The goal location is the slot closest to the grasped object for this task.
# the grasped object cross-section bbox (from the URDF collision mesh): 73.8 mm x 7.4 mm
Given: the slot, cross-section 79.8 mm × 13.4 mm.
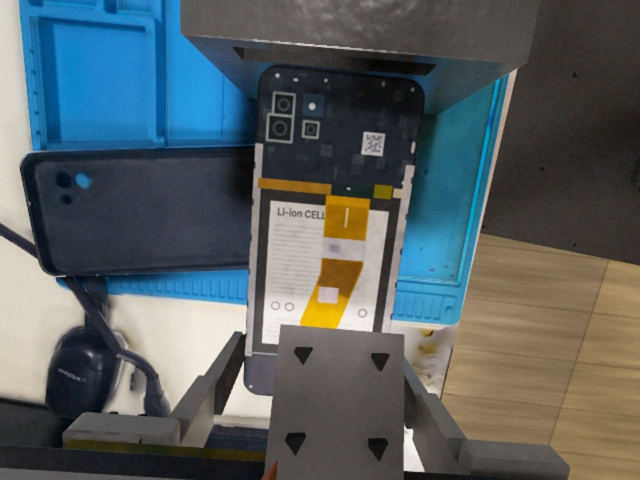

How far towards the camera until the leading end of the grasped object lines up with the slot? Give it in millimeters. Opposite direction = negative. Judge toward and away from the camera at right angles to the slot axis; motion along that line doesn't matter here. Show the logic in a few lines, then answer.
Leading end at (343, 74), slot at (334, 61)
Gap along the axis ≈ 1.0 mm
Pushed straight in, it lands at (343, 71)
Its miss has a component of 8.9 px farther from the camera
Scale that way ≈ 0.85 px/mm
Offset = 8.9 / 0.85 = 10.5 mm
=> 10.5

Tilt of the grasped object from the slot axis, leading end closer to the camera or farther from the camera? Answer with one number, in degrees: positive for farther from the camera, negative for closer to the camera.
0

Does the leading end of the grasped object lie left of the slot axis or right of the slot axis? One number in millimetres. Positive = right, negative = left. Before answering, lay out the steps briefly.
Leading end at (343, 74), slot at (334, 61)
Gap along the axis ≈ 1.0 mm
Pushed straight in, it lands at (343, 71)
Its miss has a component of 10.6 px right
Scale that way ≈ 2.35 px/mm
Offset = 10.6 / 2.35 = 4.5 mm
=> 4.5

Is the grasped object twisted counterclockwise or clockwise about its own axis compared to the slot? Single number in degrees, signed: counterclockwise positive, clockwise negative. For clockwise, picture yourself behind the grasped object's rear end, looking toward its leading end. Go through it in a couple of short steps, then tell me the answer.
Across its leading end, its midline runs from (269, 66) to (416, 81)
Matched to the slot, that would run from (270, 67) to (417, 80)
So it's rolled about 2° clockwise
=> -2

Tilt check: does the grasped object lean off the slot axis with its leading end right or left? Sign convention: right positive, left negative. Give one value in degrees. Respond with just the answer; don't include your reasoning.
0

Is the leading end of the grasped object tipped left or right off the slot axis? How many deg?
0°
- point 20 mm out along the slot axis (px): (329, 113)
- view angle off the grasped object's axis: 73°
